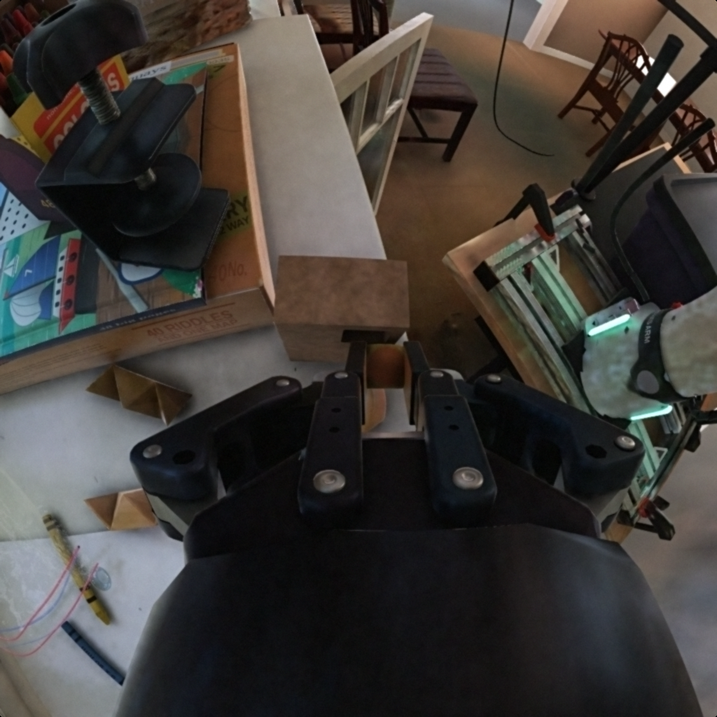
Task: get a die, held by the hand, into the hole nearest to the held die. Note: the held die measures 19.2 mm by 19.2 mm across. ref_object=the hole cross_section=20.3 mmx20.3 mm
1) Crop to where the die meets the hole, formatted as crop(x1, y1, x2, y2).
crop(320, 300, 460, 440)
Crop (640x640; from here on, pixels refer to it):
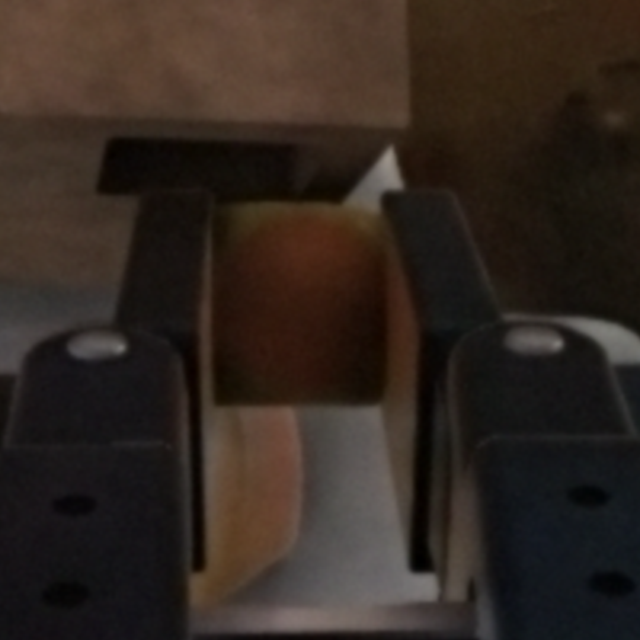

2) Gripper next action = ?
Swing the die's rear end 7° toward the viewer, pivoting on its leading end. Shift the die 7 mm to the left and 10 mm toward the viewer. Then slide it straight in.

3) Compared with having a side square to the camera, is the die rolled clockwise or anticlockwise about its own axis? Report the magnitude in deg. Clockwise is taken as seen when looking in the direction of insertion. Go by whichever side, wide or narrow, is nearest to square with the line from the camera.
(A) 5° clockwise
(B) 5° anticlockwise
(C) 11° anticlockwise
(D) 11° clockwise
D

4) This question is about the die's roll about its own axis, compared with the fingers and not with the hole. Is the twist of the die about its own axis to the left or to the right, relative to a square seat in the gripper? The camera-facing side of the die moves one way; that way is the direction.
Right
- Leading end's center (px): (285, 212)
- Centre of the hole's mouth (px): (209, 170)
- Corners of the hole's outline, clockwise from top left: (108, 136), (337, 145), (296, 200), (94, 194)
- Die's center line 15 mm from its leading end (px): (285, 363)
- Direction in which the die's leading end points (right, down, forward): [0.01, -1.00, 0.08]
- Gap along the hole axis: 2 mm
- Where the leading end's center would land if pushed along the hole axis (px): (285, 196)
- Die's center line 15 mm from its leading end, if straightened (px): (287, 362)
